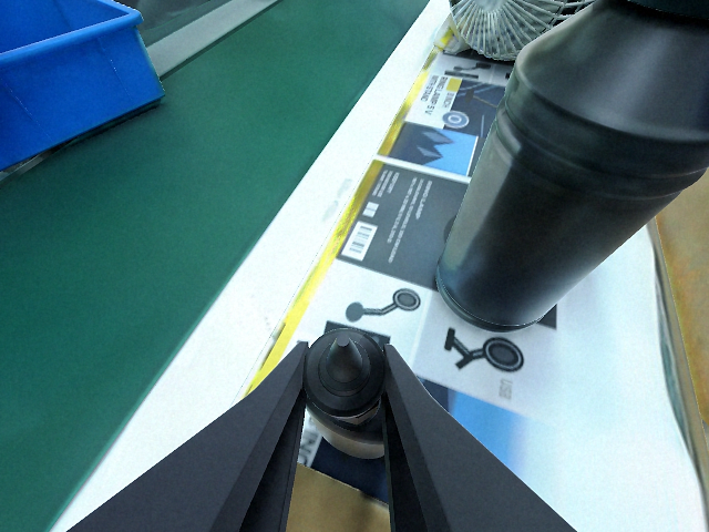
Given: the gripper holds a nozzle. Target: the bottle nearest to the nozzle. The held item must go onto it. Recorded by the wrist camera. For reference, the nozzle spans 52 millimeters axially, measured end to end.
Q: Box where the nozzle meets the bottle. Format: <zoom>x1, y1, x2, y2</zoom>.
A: <zoom>240, 280, 490, 530</zoom>
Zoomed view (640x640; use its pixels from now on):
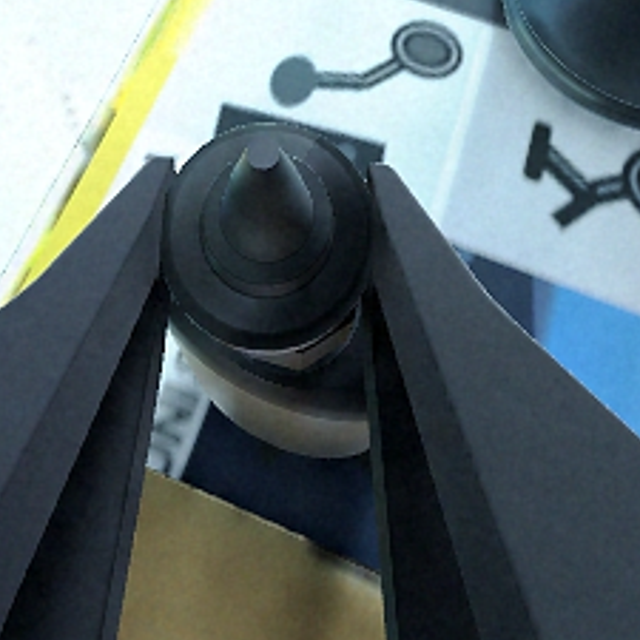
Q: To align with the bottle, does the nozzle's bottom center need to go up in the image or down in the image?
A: down
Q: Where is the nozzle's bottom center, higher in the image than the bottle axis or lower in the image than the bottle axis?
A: higher
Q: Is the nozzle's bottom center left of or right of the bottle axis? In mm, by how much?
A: left, 3 mm
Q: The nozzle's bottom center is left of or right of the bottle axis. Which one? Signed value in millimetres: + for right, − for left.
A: -3
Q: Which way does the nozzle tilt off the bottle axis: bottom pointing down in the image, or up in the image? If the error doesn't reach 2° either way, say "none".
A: up
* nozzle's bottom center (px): x=269, y=246
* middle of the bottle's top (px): x=290, y=271
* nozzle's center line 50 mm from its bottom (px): x=263, y=159
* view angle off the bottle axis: 14°
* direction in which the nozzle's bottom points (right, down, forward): [-0.02, 0.45, 0.89]
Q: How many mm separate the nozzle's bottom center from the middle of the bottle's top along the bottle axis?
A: Can't tell exactly when looking along the axis: about 0 to 8 mm. A side view would help.
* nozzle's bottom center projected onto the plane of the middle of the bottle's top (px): x=269, y=257
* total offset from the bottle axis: 3 mm
